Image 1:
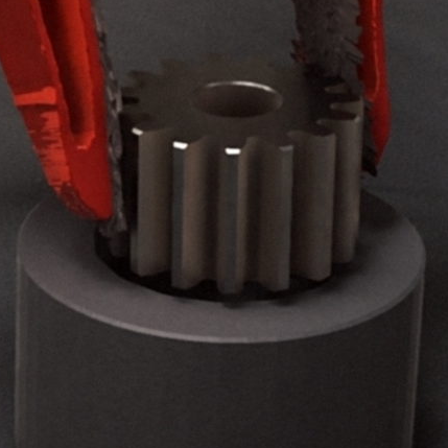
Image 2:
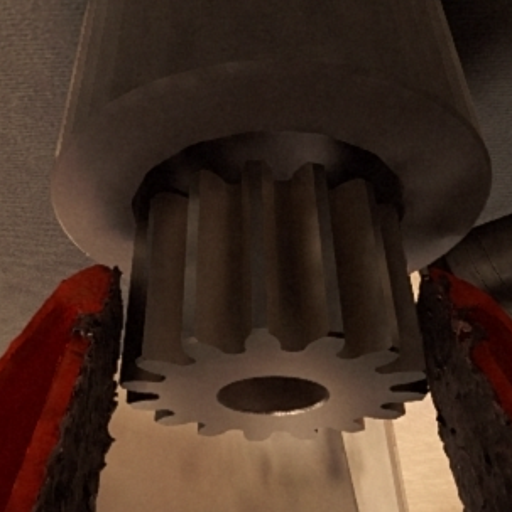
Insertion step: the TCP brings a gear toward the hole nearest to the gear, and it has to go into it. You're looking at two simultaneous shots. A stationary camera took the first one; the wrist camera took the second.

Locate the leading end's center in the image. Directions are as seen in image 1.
x=231, y=240
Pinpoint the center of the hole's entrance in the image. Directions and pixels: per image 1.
x=222, y=242
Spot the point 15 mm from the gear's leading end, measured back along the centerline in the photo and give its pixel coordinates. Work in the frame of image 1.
x=233, y=158
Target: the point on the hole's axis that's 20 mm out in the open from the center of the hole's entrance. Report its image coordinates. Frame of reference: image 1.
x=226, y=135
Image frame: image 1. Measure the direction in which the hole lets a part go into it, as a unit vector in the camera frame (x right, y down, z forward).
[-0.06, 0.90, 0.43]
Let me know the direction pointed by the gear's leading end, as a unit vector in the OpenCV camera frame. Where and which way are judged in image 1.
[-0.04, 0.91, 0.41]
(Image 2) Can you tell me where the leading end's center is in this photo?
x=266, y=238
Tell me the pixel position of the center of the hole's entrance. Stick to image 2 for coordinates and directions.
x=267, y=216
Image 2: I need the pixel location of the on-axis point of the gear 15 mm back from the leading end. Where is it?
x=270, y=324
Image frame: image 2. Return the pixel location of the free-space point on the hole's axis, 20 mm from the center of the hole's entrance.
x=272, y=336
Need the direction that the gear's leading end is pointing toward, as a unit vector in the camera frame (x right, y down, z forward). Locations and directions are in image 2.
[0.01, -0.76, 0.64]
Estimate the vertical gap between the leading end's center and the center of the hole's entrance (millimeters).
2.0 mm
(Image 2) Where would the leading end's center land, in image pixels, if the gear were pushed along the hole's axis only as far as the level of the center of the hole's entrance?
x=266, y=227
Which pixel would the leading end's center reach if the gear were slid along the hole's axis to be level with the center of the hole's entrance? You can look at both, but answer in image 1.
x=231, y=251
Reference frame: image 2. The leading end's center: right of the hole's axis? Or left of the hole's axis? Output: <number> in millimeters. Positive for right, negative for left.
-0.3
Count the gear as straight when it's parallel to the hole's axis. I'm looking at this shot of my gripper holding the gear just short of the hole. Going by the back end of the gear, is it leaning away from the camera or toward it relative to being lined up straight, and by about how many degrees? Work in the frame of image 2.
Toward the camera, 2°
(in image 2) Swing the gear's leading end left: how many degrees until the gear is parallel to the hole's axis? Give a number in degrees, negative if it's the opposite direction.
0
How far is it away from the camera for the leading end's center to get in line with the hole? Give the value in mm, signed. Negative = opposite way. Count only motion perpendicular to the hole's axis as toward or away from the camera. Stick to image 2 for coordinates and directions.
-3.4
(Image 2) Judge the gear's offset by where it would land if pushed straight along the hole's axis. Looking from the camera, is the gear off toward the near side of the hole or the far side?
Far side
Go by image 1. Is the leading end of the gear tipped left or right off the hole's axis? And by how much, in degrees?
right, 1°
